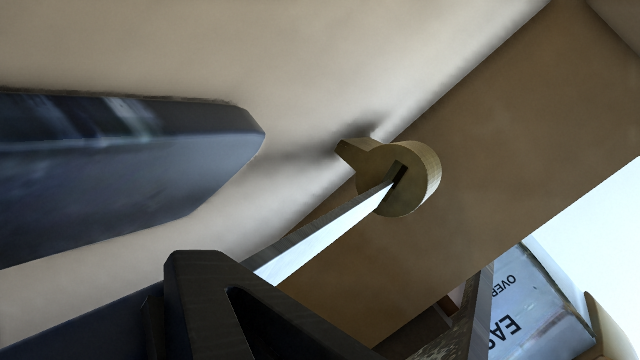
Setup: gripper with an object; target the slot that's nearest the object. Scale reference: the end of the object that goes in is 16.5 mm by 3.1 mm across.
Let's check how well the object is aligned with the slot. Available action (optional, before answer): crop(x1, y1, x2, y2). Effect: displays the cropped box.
crop(320, 130, 450, 260)
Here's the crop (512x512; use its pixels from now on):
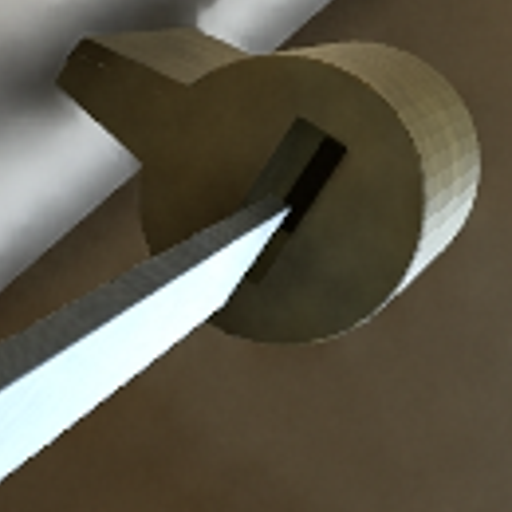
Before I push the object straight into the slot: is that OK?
Not yet. Move the object 3 mm to the right and 6 mm toward the top of the picture. Then push it straight in.
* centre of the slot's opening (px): [277, 201]
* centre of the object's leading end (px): [246, 250]
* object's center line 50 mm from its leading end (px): [140, 322]
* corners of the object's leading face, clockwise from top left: [272, 193], [291, 206], [221, 306], [202, 293]
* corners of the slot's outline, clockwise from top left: [298, 114], [349, 147], [257, 287], [208, 253]
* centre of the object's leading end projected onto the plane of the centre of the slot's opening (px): [252, 247]
